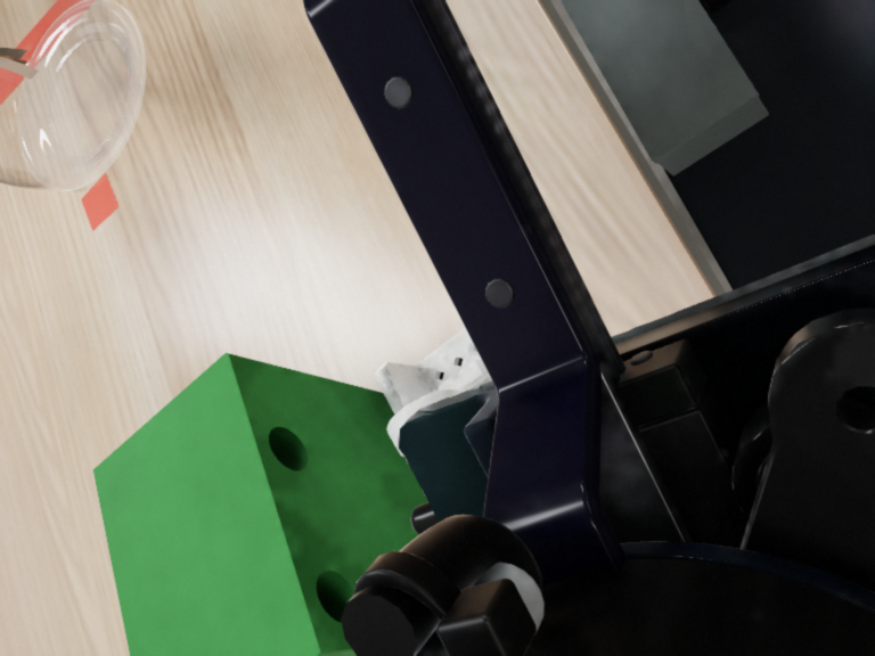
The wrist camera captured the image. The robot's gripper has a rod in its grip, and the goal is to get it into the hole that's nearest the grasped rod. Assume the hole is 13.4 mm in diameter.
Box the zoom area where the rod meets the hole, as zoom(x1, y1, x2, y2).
zoom(310, 450, 510, 650)
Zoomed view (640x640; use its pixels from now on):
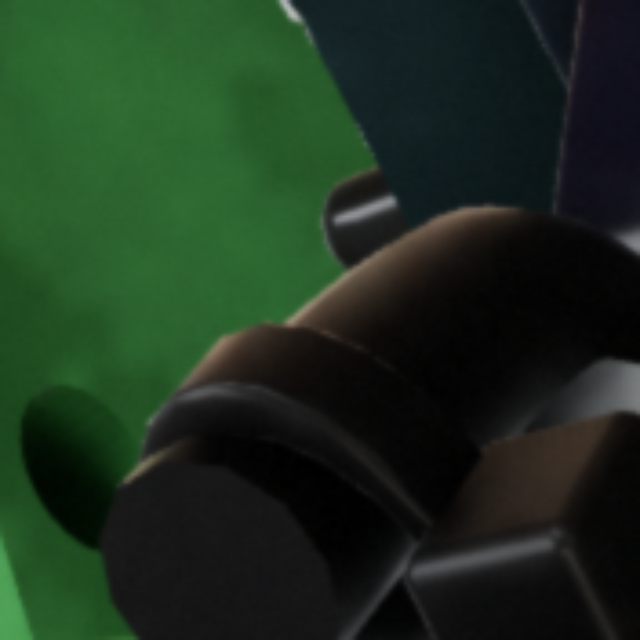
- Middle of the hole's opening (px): (87, 467)
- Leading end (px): (336, 235)
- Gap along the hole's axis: 2.71 cm
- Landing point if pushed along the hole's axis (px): (80, 409)

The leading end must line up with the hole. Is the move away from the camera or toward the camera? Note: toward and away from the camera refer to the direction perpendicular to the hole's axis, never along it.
Toward

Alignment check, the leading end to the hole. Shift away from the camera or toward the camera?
Toward

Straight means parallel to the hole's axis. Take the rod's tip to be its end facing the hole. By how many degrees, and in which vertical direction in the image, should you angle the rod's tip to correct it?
13.2° down

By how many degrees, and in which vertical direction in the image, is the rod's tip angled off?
13.2° up
